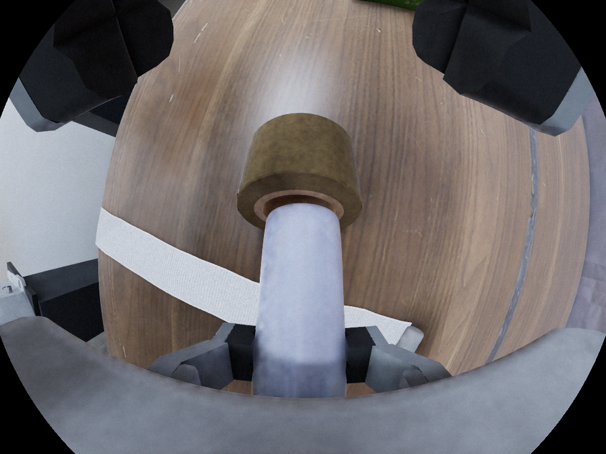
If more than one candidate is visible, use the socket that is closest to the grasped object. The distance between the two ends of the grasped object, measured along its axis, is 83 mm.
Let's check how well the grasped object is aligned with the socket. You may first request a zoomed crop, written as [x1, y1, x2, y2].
[140, 90, 460, 410]
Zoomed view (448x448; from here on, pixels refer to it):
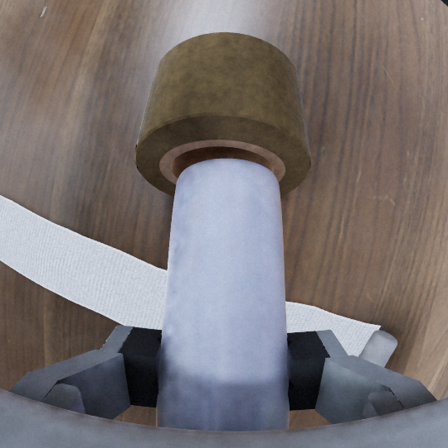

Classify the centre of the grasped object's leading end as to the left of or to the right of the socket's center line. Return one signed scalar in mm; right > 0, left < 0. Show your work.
Leading end at x=227, y=183, socket at x=222, y=171
Gap along the axis ≈ 4.3 mm
Pushed straight in, it lands at x=228, y=172
Its miss has a component of 6.2 px right
Scale that way ≈ 2.86 px/mm
Offset = 6.2 / 2.86 = 2.2 mm
=> 2.2

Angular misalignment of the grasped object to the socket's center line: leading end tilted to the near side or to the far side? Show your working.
If it were straight, the grasped object would be seen about 62° from end-on
It's seen about 56° from end-on
Its tail end leans 62 - 56 = 6° to the near side, so its leading end points to the far side
=> Far side
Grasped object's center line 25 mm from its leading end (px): x=226, y=251
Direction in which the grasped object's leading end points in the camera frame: [0.02, -0.85, 0.53]
